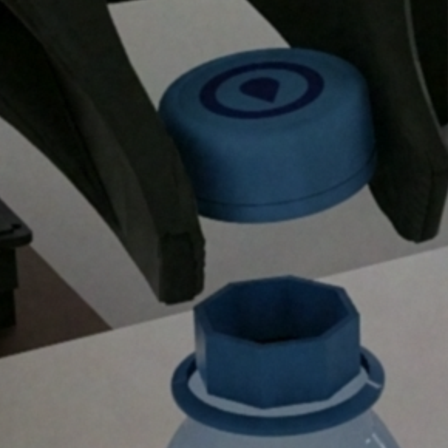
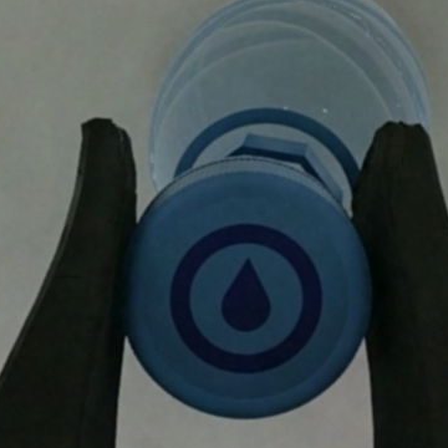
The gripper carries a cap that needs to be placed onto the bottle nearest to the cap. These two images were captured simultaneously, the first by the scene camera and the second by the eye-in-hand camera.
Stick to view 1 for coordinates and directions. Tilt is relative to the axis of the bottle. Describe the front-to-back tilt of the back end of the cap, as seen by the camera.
Leaning toward the camera
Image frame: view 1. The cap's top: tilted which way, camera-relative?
Toward the camera.
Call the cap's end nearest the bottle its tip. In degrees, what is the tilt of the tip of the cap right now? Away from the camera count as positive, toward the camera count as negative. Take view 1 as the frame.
+7.5°
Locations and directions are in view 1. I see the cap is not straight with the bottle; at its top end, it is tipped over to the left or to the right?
It is tipped to the left.
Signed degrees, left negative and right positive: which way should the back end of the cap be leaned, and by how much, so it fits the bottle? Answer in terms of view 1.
+4.5°
